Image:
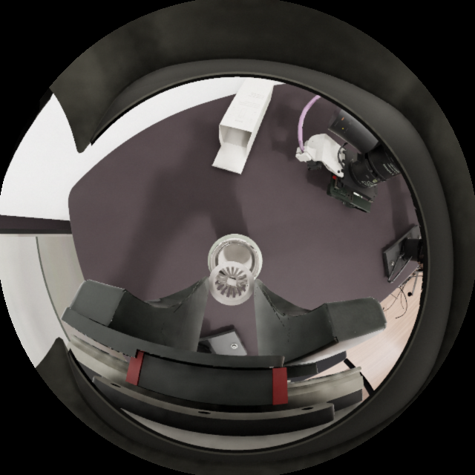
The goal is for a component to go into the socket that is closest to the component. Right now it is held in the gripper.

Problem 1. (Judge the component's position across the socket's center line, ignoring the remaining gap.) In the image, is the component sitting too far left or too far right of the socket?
Left
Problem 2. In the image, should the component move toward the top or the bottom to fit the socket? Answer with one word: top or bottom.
top
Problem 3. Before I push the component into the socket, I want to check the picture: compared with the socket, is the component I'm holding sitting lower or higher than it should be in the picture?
lower
